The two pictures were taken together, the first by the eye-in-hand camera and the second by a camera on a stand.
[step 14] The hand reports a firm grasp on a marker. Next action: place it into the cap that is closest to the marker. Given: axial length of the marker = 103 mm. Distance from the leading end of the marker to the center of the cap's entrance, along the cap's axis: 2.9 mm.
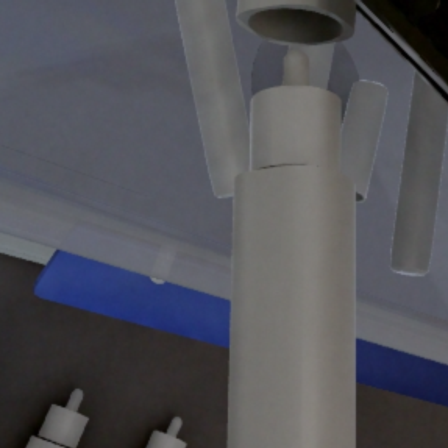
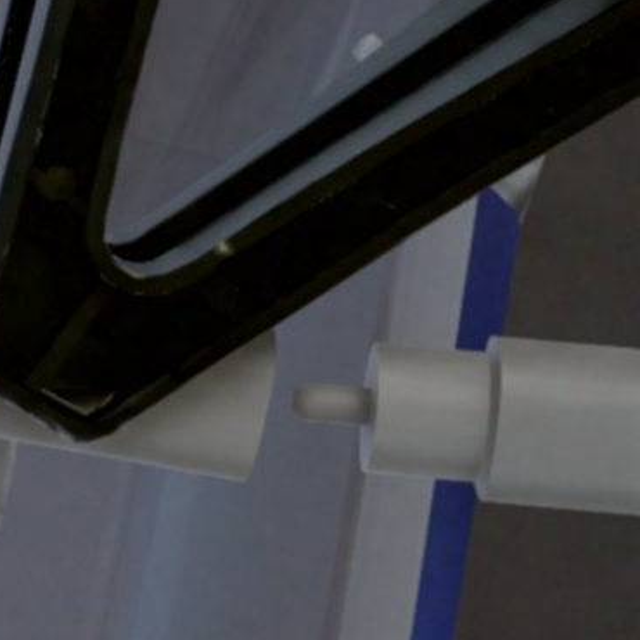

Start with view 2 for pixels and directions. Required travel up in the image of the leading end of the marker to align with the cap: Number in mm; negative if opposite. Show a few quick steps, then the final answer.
Leading end at (291, 400), cap at (254, 399)
Gap along the axis ≈ 2.9 mm
Pushed straight in, it lands at (255, 394)
Its miss has a component of 5.1 px up in the image
Scale that way ≈ 12.6 px/mm
Offset = 5.1 / 12.6 = 0.4 mm
Final answer: -0.4
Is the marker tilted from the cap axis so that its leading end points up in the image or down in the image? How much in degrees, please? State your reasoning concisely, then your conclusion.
Leading end at (291, 400)
20 mm back along its center line: (540, 423)
If it were straight, that would be at (534, 444)
The difference has a component of 22.3 px up in the image
At about 12.56 px/mm, that's 22.3 / 12.56 = 1.8 mm
Its rear end leans asin(1.8 / 20) = 5° that way, so its leading end points down in the image
Final answer: down, 5°
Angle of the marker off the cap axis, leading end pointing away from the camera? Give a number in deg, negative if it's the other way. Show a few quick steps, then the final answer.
Leading end at (291, 400)
20 mm back along its center line: (540, 423)
If it were straight, that would be at (534, 444)
The difference has a component of 4.4 px towards the camera
At about 2.8 px/mm, that's 4.4 / 2.8 = 1.6 mm
Its rear end leans asin(1.6 / 20) = 5° that way, so its leading end points away from the camera
Final answer: 5
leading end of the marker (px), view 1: (296, 50)
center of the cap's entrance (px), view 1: (295, 26)
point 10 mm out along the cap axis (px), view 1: (288, 111)
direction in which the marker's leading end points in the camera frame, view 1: [0.01, -0.99, 0.16]
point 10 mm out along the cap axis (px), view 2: (376, 421)
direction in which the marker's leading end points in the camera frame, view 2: [-1.00, -0.09, -0.03]
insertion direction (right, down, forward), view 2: [-0.98, -0.17, -0.11]
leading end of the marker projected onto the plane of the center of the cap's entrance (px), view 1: (298, 26)
